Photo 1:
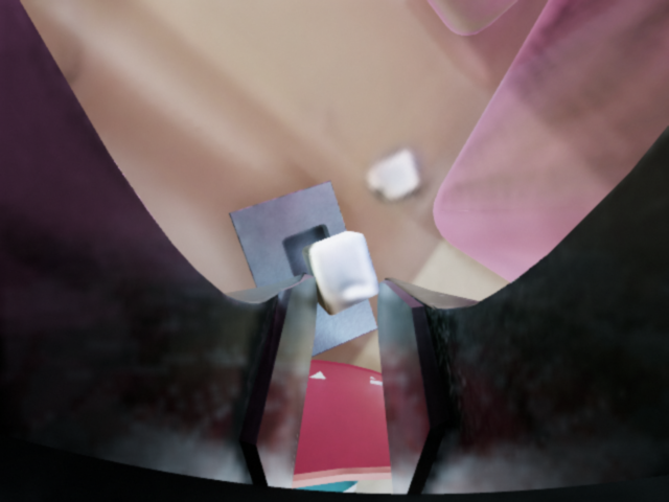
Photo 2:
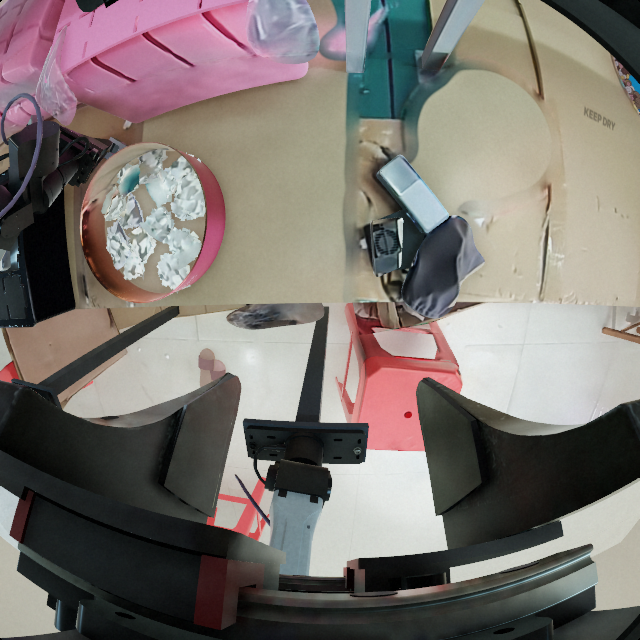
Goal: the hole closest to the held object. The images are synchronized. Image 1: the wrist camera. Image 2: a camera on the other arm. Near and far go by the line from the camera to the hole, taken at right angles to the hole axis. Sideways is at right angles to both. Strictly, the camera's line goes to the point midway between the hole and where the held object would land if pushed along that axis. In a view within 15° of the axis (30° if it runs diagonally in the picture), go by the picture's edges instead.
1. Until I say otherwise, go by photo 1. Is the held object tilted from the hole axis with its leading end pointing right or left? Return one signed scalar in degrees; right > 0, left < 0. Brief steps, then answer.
Leading end at [334, 268]
10 mm back along its center line: [342, 272]
If it were straight, that would be at [342, 271]
The difference has a component of 0.2 px left
At about 2.9 px/mm, that's 0.2 / 2.9 = 0.1 mm
Its back end leans asin(0.1 / 10) = 1° that way, so its leading end points right
Answer: +1

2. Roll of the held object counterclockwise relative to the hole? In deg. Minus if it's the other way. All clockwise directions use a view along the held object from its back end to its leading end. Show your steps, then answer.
Across its leading end, its midline runs from [309, 277] to [359, 259]
Matched to the hole, that would run from [309, 277] to [359, 258]
So it's rolled about 1° clockwise
Answer: -1

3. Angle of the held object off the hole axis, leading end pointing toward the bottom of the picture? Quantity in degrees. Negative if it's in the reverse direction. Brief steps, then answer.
Leading end at [334, 268]
10 mm back along its center line: [342, 272]
If it were straight, that would be at [342, 271]
The difference has a component of 0.1 px toward the bottom of the picture
At about 2.99 px/mm, that's 0.1 / 2.99 = 0.0 mm
Its back end leans asin(0.0 / 10) = 0° that way
Answer: 0

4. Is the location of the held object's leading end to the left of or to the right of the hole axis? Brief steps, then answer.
Leading end at [334, 268], hole at [312, 256]
Gap along the axis ≈ 24.7 mm
Pushed straight in, it lands at [320, 260]
Its miss has a component of 7.8 px right
Scale that way ≈ 2.32 px/mm
Offset = 7.8 / 2.32 = 3.4 mm
Answer: right

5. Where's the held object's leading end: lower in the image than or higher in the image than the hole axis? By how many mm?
1.7 mm lower
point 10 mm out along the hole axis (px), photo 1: [317, 259]
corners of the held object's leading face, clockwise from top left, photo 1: [299, 247], [350, 229], [368, 287], [319, 306]
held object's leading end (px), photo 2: [107, 146]
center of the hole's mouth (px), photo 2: [114, 149]
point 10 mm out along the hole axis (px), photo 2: [111, 148]
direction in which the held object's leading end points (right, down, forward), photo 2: [0.06, -0.30, 0.95]
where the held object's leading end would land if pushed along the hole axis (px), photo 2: [115, 148]
